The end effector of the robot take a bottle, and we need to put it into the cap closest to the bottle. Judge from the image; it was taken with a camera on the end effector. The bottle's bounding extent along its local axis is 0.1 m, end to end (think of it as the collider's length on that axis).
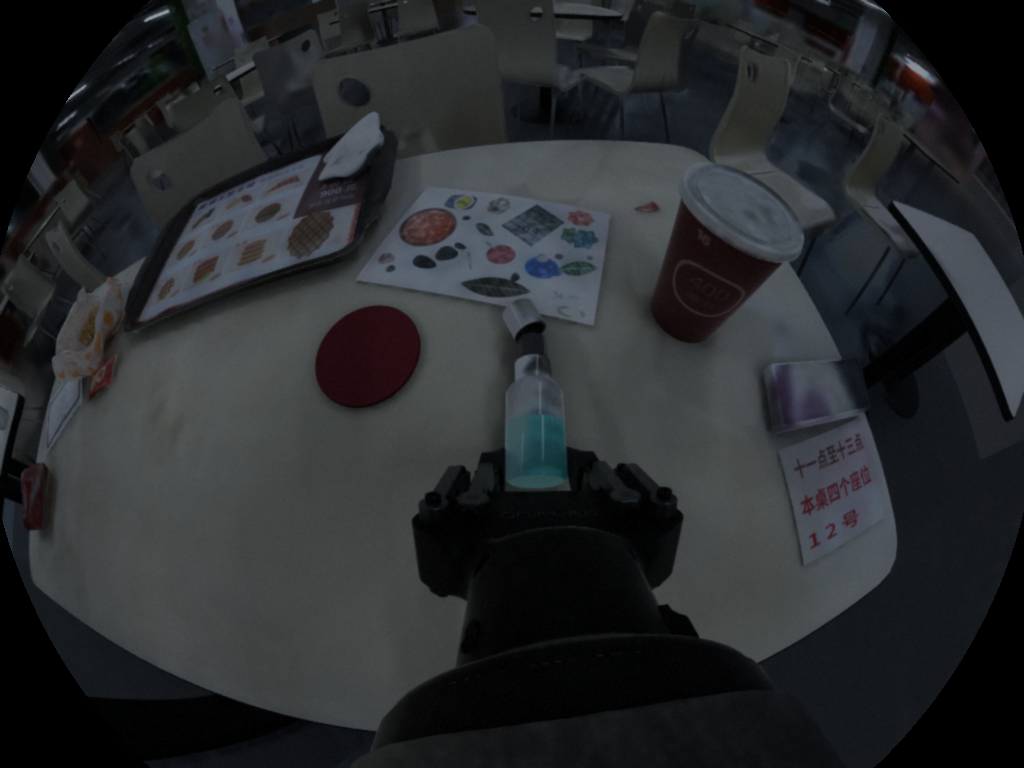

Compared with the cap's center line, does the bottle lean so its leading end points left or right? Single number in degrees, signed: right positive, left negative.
22
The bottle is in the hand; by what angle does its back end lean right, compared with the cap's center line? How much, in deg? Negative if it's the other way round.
-22
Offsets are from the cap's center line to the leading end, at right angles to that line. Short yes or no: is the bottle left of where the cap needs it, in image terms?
Yes
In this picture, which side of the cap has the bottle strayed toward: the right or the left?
It has strayed toward the left.
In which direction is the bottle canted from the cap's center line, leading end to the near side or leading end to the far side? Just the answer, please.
Far side
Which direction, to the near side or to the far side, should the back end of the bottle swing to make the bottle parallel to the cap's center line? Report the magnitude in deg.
Far side, 13°
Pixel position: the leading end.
[532, 340]
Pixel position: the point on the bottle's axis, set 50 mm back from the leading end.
[534, 405]
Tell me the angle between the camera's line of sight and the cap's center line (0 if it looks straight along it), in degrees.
62°
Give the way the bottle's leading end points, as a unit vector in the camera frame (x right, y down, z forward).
[0.00, -0.87, 0.49]
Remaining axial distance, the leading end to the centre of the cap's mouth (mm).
6.9 mm
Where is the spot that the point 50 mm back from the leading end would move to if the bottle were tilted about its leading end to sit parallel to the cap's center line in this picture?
[565, 401]
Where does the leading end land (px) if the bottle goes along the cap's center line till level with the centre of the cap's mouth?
[528, 333]
